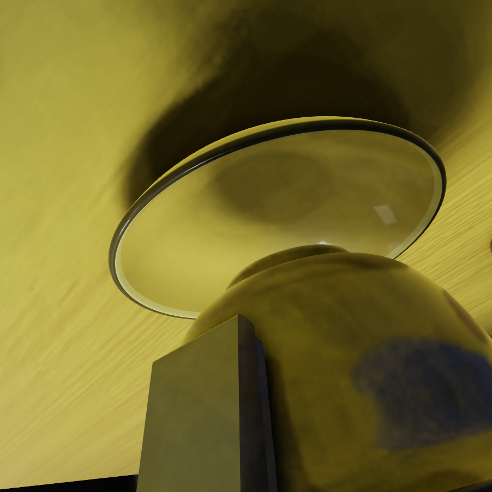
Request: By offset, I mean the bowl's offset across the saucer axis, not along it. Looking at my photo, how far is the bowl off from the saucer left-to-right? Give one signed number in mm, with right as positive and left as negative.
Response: -1.4 mm
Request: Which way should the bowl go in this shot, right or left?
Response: It should go right.
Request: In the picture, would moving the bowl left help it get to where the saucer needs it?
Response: No
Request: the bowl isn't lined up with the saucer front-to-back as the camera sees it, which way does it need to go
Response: back, away from the camera
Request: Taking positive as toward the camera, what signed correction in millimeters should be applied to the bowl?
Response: -12.2 mm
